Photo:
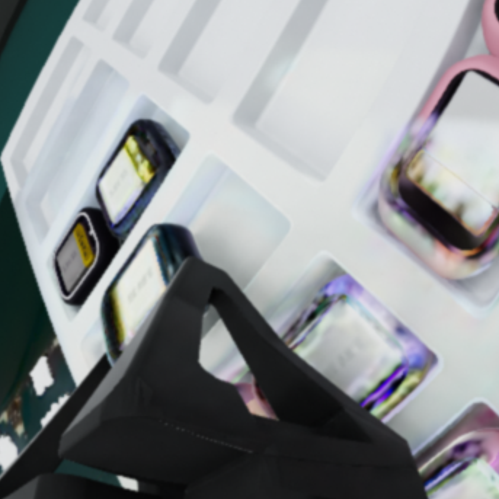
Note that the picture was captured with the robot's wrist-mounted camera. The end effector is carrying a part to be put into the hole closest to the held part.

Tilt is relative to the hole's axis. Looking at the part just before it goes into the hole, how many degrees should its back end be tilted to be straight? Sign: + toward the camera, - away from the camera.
+9°

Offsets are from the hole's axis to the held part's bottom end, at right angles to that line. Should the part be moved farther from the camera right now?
Yes

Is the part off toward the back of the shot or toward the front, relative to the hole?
Toward the front

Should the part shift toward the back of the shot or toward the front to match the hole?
Toward the back

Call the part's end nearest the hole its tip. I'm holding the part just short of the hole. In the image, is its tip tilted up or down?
Down

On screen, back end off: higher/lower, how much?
Higher, 11°

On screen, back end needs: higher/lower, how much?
Lower, 11°
